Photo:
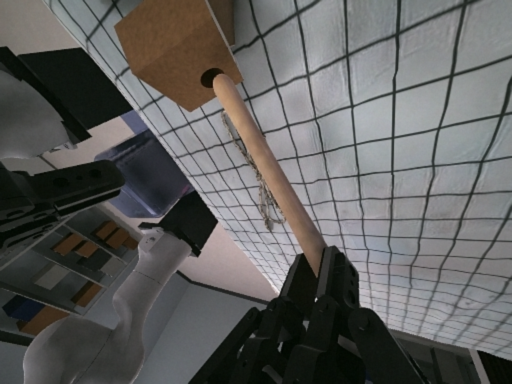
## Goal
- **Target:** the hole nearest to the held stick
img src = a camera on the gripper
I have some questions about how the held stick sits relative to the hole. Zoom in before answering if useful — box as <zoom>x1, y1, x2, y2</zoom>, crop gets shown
<zoom>160, 0, 350, 190</zoom>
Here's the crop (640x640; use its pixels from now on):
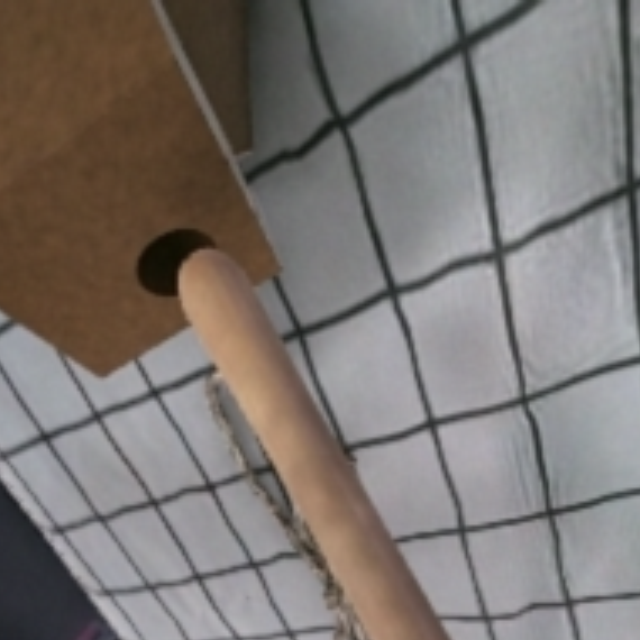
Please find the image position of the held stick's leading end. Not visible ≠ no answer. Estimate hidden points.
(202, 270)
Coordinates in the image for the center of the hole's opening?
(178, 264)
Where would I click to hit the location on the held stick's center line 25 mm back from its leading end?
(248, 353)
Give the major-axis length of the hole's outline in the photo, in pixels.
85
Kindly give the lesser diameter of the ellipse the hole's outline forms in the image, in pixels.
63
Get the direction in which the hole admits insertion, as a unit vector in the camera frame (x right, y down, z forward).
[-0.38, -0.92, 0.04]
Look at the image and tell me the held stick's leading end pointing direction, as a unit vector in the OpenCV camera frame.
[-0.47, -0.87, 0.12]
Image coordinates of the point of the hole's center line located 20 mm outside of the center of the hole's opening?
(205, 331)
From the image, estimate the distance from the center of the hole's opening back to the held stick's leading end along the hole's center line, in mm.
15
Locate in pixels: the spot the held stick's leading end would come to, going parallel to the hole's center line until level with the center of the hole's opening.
(179, 217)
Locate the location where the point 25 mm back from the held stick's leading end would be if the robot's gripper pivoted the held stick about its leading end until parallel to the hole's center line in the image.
(240, 362)
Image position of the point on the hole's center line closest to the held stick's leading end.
(198, 313)
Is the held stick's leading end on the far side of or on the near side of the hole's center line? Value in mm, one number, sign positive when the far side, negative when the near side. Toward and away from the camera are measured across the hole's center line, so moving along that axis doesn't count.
-14
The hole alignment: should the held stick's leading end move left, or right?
Left
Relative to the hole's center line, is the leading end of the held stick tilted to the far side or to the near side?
Far side
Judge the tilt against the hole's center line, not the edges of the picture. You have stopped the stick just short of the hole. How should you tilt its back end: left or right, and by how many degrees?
Left, 6°
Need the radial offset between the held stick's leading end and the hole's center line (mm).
15
